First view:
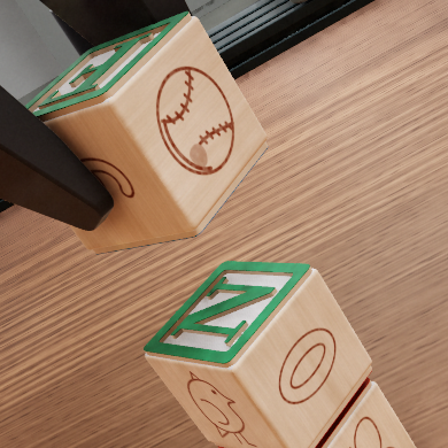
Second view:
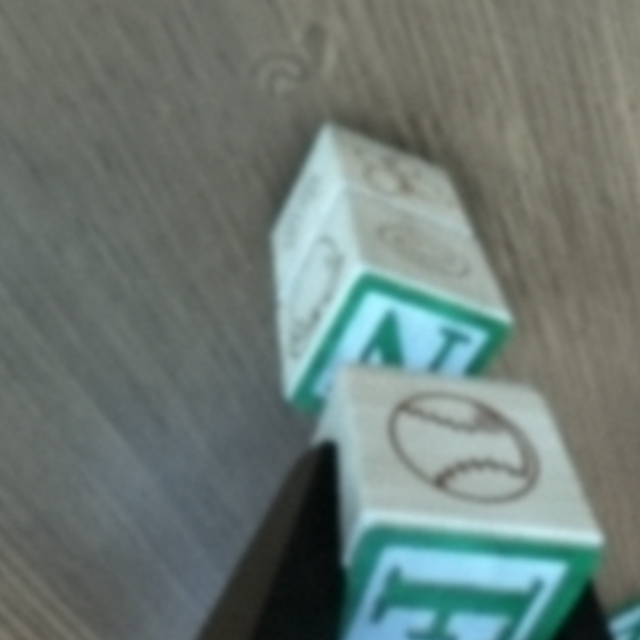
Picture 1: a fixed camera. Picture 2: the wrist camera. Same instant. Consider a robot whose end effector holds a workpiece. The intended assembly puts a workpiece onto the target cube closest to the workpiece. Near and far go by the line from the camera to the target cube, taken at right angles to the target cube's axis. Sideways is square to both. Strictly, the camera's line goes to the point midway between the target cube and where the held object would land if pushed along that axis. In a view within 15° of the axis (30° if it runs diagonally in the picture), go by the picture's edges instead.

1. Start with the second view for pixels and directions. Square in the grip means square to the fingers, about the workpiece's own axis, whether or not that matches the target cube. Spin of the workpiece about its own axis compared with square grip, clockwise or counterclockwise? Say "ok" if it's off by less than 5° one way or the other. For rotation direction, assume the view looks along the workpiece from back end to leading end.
Counterclockwise
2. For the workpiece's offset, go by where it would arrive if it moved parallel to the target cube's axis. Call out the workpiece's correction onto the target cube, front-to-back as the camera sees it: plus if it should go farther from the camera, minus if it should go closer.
+5 mm
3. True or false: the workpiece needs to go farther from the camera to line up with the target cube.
True
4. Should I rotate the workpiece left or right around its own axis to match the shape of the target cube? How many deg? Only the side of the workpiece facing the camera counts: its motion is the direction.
11° right
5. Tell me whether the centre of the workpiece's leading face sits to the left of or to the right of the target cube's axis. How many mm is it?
2 mm left
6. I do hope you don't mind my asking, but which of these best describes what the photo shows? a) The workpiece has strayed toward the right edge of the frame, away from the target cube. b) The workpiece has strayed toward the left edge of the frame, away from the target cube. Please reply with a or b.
b
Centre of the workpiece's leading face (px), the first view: (182, 199)
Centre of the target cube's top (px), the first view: (225, 307)
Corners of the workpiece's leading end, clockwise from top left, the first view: (168, 169), (272, 143), (198, 237), (91, 256)
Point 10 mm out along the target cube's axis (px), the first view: (200, 271)
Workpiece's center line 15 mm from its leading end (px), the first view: (139, 136)
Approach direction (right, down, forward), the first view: [0.46, 0.75, 0.47]
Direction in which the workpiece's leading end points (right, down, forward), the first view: [0.47, 0.75, 0.46]
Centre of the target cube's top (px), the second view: (398, 365)
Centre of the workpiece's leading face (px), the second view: (410, 449)
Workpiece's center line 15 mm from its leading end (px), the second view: (428, 526)
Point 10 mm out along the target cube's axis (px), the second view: (408, 403)
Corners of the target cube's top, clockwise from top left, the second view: (361, 271), (514, 325), (431, 446), (286, 404)
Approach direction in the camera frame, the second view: [-0.11, -0.61, 0.78]
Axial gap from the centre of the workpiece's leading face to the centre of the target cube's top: 25 mm
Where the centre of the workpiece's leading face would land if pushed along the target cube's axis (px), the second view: (384, 346)
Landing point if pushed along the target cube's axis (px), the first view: (245, 294)
